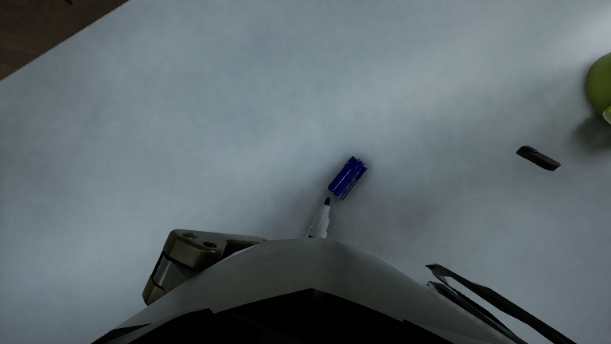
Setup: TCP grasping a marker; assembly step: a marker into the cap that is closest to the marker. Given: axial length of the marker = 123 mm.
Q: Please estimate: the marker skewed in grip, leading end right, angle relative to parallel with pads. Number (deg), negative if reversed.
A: -1
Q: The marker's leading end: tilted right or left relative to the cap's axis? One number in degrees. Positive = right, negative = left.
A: -21
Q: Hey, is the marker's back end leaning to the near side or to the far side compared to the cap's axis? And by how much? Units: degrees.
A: Hard to tell from this view: probably between 17° to the near side and 13° to the far side. I'd look again from closer, or from another side.
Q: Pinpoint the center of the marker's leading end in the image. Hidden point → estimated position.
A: [328, 196]
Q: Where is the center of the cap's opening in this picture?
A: [332, 192]
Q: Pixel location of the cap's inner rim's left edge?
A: [327, 187]
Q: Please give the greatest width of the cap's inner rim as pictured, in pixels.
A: 15 px
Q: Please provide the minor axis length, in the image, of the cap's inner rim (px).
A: 1 px
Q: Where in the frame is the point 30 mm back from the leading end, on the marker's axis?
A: [318, 231]
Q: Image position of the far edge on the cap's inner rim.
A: [332, 192]
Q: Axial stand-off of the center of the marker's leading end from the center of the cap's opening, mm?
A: 6.1 mm
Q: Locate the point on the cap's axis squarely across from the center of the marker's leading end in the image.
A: [328, 197]
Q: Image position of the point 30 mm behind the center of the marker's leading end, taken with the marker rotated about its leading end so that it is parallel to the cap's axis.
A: [306, 224]
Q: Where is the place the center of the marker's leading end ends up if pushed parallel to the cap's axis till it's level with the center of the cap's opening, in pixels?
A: [333, 191]
